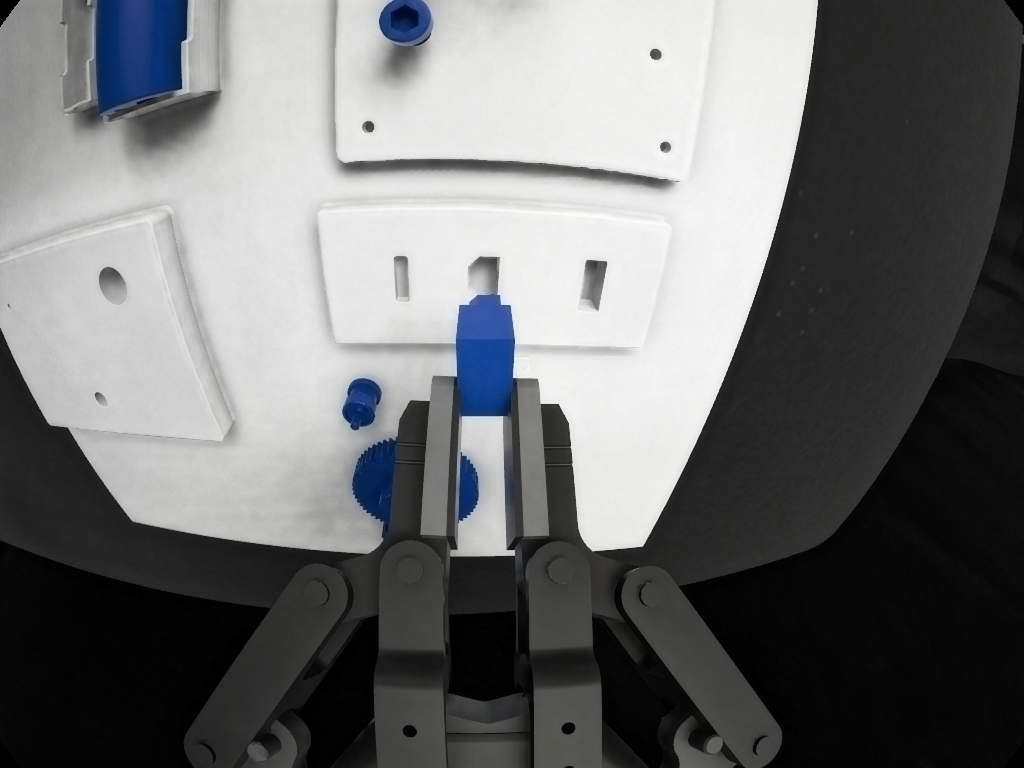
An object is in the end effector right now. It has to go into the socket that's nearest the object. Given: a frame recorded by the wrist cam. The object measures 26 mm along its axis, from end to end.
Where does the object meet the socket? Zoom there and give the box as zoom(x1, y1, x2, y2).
zoom(360, 220, 580, 440)
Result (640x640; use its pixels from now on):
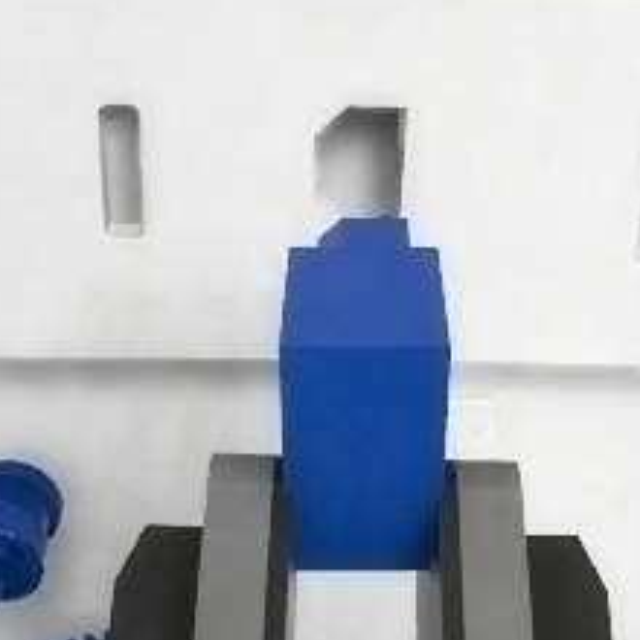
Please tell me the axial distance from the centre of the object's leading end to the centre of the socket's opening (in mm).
30.1
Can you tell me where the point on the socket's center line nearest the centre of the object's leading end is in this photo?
(363, 313)
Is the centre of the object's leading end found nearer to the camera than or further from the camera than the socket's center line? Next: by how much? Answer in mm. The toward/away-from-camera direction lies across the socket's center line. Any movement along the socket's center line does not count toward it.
1.6 mm nearer
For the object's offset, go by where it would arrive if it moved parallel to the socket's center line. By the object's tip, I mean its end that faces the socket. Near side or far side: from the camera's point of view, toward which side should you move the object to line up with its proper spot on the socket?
Far side
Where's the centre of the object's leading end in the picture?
(361, 298)
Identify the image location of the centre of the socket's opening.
(357, 183)
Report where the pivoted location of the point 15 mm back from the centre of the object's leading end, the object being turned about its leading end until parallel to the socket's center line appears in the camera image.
(366, 386)
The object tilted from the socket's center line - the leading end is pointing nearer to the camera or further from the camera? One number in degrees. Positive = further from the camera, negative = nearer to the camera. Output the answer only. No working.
0
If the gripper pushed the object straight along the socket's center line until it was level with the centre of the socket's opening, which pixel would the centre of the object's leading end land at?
(356, 170)
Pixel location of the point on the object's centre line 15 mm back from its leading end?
(362, 385)
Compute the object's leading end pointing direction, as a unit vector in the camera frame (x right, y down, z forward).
[-0.06, -0.60, 0.80]
